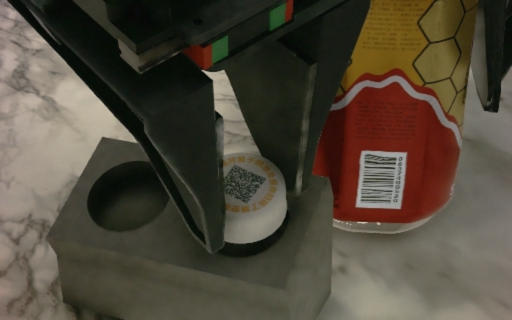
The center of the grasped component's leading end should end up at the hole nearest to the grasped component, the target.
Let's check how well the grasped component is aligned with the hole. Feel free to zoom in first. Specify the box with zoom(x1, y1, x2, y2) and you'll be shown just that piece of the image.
zoom(160, 130, 330, 300)
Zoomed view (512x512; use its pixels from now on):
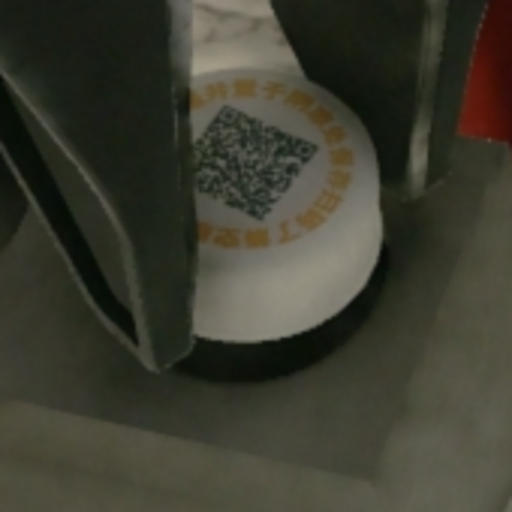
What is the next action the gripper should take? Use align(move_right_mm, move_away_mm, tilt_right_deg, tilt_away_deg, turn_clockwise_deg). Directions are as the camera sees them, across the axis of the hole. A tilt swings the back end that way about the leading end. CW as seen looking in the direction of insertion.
align(-0.4, -0.3, -11, 1, 0)
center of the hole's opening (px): (253, 266)
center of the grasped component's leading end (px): (245, 233)
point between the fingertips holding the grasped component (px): (226, 194)
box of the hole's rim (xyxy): [120, 156, 388, 383]
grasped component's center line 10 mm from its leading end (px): (244, 177)
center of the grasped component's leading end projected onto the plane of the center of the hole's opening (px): (255, 264)
